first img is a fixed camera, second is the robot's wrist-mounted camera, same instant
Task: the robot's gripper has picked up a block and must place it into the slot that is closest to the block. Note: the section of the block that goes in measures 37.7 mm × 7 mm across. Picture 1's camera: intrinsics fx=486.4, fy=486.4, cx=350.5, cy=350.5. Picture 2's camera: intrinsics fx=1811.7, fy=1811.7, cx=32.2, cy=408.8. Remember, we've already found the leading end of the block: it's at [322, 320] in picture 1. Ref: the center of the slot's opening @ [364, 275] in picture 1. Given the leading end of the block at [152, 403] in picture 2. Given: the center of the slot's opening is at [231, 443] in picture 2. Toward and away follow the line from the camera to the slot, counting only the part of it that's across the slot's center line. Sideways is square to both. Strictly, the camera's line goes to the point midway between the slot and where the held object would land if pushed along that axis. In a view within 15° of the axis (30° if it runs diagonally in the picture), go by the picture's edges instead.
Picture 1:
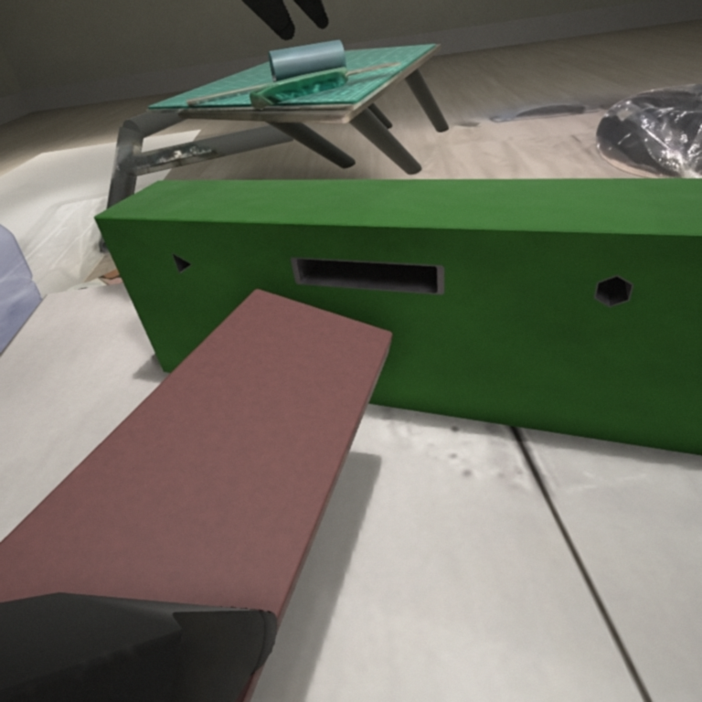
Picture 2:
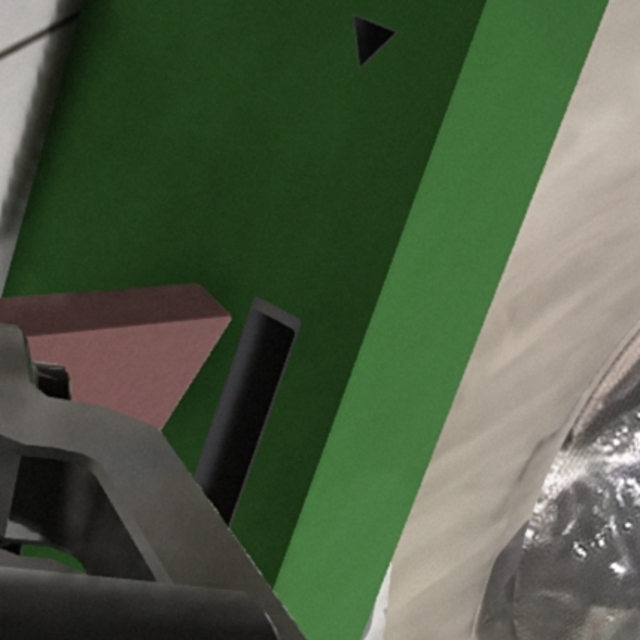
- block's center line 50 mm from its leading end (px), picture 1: [214, 479]
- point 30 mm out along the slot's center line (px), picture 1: [321, 342]
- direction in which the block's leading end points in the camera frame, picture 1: [0.33, -0.60, 0.73]
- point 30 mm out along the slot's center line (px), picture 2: [93, 475]
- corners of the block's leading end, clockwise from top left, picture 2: [201, 280], [237, 315], [107, 517], [75, 483]
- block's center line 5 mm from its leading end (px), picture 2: [129, 407]
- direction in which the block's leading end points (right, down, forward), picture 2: [0.66, -0.12, 0.74]
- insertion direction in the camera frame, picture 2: [0.66, -0.12, 0.74]
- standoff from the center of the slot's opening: 15.8 mm
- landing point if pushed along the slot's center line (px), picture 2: [222, 389]
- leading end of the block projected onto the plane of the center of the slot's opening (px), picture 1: [343, 287]

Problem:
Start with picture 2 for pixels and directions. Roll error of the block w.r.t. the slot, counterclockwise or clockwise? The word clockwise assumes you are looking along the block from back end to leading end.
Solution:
clockwise

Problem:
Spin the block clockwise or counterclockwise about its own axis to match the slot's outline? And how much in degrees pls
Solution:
counterclockwise, 15.3°

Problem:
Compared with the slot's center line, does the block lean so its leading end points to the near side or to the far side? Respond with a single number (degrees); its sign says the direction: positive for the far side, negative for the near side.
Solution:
0.2
